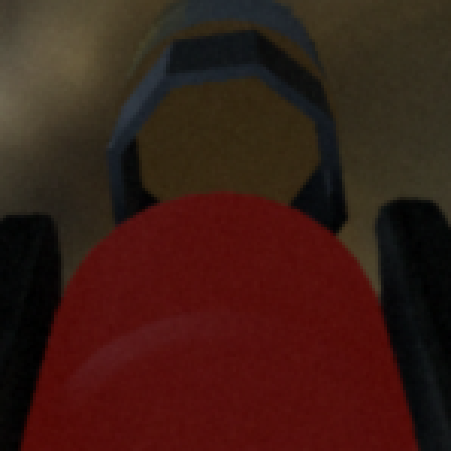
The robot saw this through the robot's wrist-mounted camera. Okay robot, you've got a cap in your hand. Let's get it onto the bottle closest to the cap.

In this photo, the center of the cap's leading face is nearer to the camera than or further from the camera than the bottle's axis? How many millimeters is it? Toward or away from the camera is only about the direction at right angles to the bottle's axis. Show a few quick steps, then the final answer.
Leading end at [219, 348], bottle at [227, 186]
Gap along the axis ≈ 10.8 mm
Pushed straight on, it lands at [219, 293]
Its miss has a component of 107.0 px further from the camera
Scale that way ≈ 9.76 px/mm
Offset = 107.0 / 9.76 = 11.0 mm
Answer: further, 11.0 mm
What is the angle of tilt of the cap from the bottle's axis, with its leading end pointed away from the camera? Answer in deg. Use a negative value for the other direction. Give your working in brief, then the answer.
Leading end at [219, 348]
10 mm back along its center line: [219, 422]
If it were straight, that would be at [219, 411]
The difference has a component of 11.7 px further from the camera
At about 12.34 px/mm, that's 11.7 / 12.34 = 0.9 mm
Its tail end leans asin(0.9 / 10) = 5° that way, so its leading end points nearer to the camera
Answer: -5
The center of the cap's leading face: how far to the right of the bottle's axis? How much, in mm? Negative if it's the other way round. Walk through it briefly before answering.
Leading end at [219, 348], bottle at [227, 186]
Gap along the axis ≈ 10.8 mm
Pushed straight on, it lands at [219, 293]
Its miss has a component of 8.3 px to the left
Scale that way ≈ 9.4 px/mm
Offset = 8.3 / 9.4 = 0.9 mm
Answer: -0.9
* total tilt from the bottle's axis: 5 degrees
